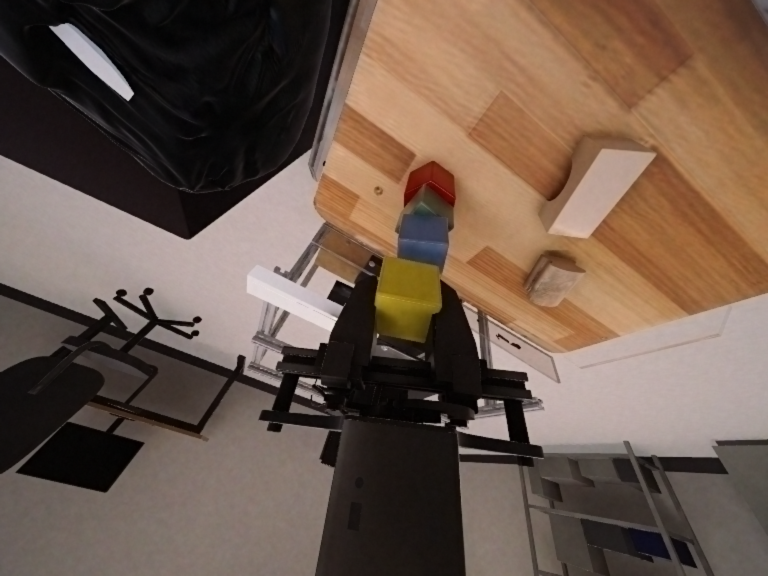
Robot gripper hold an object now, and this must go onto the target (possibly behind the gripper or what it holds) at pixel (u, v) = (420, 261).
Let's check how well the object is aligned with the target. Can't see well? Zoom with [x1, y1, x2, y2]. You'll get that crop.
[350, 200, 480, 330]
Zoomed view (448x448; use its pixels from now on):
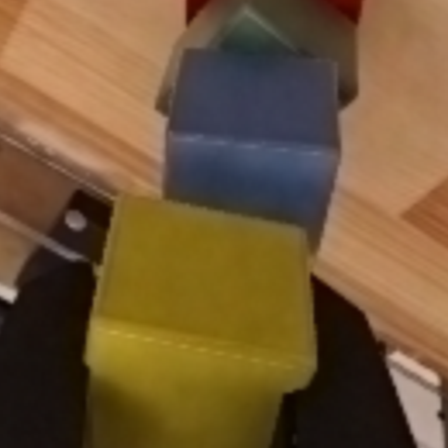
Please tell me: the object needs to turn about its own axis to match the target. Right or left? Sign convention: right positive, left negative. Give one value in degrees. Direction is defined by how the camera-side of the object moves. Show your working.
Across its leading end, its midline runs from (106, 260) to (281, 295)
Matched to the target, that would run from (105, 270) to (284, 285)
So it's rolled about 8° right
Answer: -8
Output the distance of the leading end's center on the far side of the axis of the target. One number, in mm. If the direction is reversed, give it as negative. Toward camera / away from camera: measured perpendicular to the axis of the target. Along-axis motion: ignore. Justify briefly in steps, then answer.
Leading end at (193, 277), target at (242, 210)
Gap along the axis ≈ 18.0 mm
Pushed straight on, it lands at (208, 206)
Its miss has a component of 2.0 px to the far side
Scale that way ≈ 4.36 px/mm
Offset = 2.0 / 4.36 = 0.5 mm
Answer: +0.5
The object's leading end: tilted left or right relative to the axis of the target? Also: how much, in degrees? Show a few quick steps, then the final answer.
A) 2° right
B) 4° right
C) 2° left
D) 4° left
Leading end at (193, 277)
20 mm back along its center line: (184, 367)
If it were straight, that would be at (173, 374)
The difference has a component of 9.3 px right
At about 6.94 px/mm, that's 9.3 / 6.94 = 1.3 mm
Its tail end leans asin(1.3 / 20) = 4° that way, so its leading end points left
Answer: D
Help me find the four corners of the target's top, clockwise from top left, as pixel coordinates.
(162, 132), (343, 152), (313, 280), (159, 259)
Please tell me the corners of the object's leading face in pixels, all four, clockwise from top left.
(118, 186), (308, 223), (258, 355), (96, 323)
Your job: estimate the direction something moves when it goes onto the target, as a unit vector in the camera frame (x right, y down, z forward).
[0.21, -0.72, 0.66]
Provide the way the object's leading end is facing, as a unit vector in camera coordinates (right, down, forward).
[0.14, -0.67, 0.73]
